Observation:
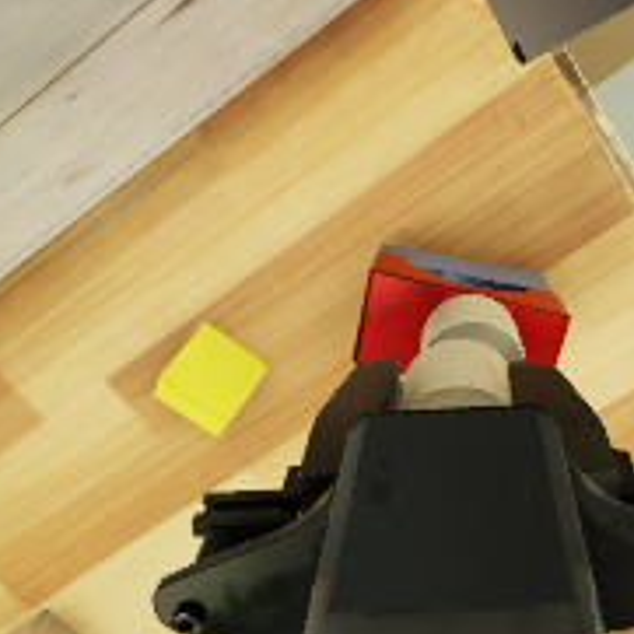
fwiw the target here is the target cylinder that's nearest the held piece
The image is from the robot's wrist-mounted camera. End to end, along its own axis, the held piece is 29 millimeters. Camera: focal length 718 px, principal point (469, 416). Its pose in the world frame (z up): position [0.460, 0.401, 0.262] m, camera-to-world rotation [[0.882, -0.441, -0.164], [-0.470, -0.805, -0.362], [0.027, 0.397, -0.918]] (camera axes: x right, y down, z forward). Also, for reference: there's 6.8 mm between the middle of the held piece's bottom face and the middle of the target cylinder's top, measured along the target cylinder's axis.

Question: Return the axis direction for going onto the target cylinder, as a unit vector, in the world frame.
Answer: [0.00, 0.00, -1.00]
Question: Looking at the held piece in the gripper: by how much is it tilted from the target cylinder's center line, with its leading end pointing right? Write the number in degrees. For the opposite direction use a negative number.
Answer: 0.8
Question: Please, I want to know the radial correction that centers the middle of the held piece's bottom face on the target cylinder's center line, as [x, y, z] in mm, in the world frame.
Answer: [4.2, 0.0, 0.0]
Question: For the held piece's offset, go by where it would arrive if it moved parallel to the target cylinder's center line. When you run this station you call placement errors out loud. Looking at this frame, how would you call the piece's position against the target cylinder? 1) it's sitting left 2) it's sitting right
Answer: 1
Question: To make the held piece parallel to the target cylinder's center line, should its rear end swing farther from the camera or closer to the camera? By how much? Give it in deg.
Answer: Closer, 2.1°
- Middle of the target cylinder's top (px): (473, 374)
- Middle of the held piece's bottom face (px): (459, 391)
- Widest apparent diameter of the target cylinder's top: 110 px
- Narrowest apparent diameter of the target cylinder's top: 102 px
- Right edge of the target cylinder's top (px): (528, 370)
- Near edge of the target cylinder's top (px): (470, 321)
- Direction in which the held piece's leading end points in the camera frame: [-0.02, -0.43, 0.90]
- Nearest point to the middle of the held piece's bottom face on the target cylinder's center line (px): (474, 384)
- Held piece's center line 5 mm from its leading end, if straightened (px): (459, 399)
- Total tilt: 2.3°
